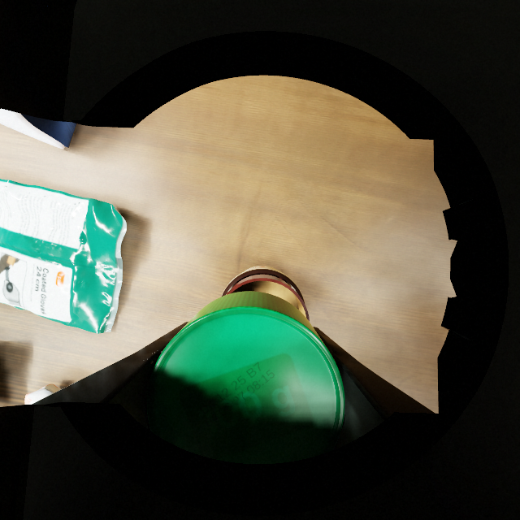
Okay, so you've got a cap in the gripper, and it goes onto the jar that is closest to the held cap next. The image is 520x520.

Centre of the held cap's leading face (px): (249, 362)
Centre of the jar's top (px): (262, 325)
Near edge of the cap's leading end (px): (253, 290)
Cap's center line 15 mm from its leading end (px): (247, 386)
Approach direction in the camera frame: [0.01, -0.02, 1.00]
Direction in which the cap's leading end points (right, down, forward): [0.00, -0.03, 1.00]
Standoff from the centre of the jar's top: 26.5 mm
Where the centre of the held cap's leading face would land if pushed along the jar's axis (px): (252, 336)
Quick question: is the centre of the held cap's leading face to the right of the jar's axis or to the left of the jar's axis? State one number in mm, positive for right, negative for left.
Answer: -5.7
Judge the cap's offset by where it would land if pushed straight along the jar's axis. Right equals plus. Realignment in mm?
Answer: 5.7 mm
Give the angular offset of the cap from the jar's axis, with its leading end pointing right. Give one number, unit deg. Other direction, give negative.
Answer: 0
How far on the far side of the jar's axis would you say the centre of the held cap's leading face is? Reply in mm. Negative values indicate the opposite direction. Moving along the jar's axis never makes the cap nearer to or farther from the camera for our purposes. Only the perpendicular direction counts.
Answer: 7.4
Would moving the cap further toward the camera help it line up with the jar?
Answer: Yes
